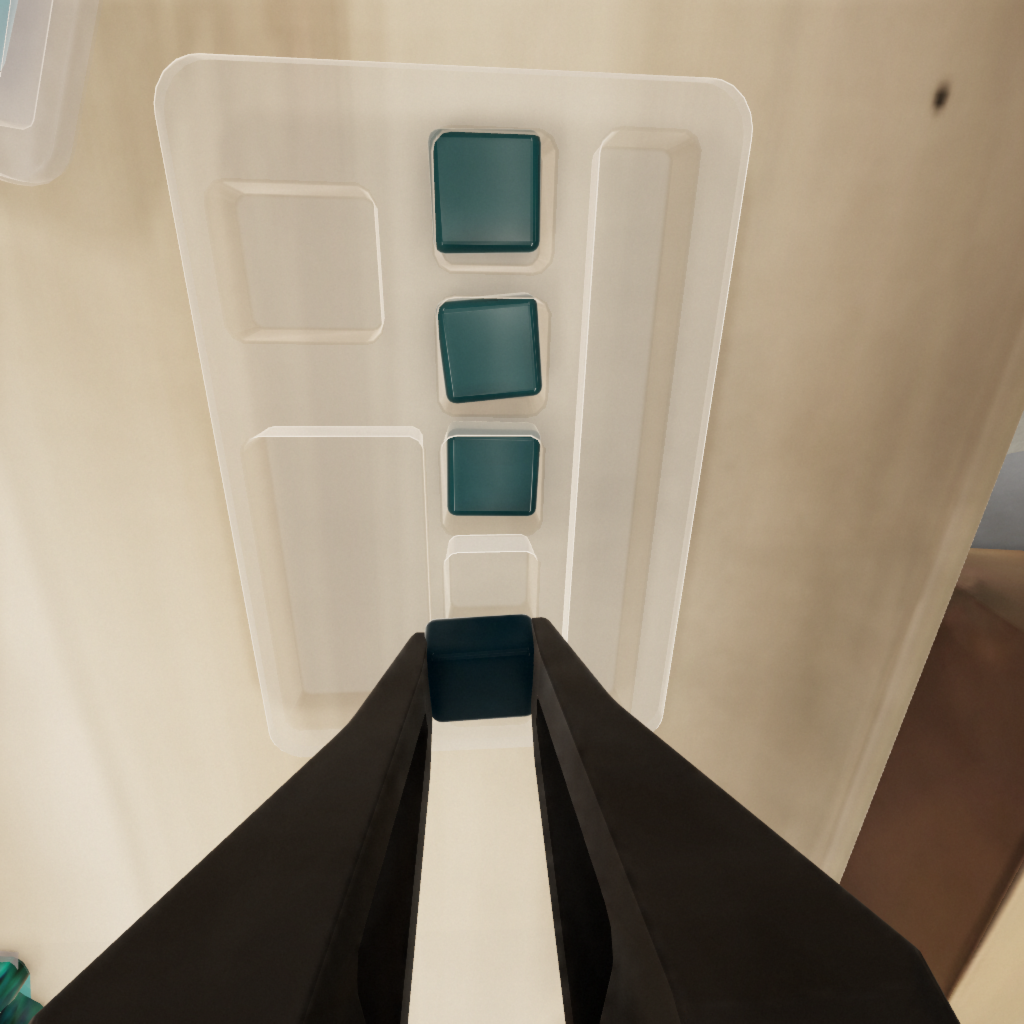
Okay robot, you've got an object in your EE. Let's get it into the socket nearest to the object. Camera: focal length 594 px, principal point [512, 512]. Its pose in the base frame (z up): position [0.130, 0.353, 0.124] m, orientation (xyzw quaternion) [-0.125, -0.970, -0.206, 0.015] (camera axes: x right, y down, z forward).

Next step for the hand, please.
Tilt the object's rear end 11 degrees towards the camera, pivoting on its leading end. Turn it 3 degrees clockwise, as seen from its rear end. Move the object 3 mm right and 3 mm away from the camera. Then push it straight in.
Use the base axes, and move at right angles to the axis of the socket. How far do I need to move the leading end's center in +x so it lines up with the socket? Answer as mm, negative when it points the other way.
-3
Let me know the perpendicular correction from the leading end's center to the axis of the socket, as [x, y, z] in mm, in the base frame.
[-2.5, 3.3, 0.0]
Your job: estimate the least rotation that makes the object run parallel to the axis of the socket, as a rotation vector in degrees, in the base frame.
[11, -3, 0]
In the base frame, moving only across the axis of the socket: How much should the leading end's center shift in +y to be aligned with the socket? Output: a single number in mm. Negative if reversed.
3
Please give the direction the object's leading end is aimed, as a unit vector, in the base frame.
[-0.05, -0.19, -0.98]
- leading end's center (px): [480, 648]
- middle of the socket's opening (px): [491, 596]
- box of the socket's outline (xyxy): [443, 552, 540, 638]
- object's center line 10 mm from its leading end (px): [482, 690]
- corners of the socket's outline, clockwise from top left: [443, 553], [540, 552], [536, 636], [445, 638]
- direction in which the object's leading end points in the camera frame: [-0.08, -0.57, 0.82]
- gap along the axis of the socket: 24 mm
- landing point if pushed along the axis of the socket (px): [477, 587]
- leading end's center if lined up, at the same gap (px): [497, 659]
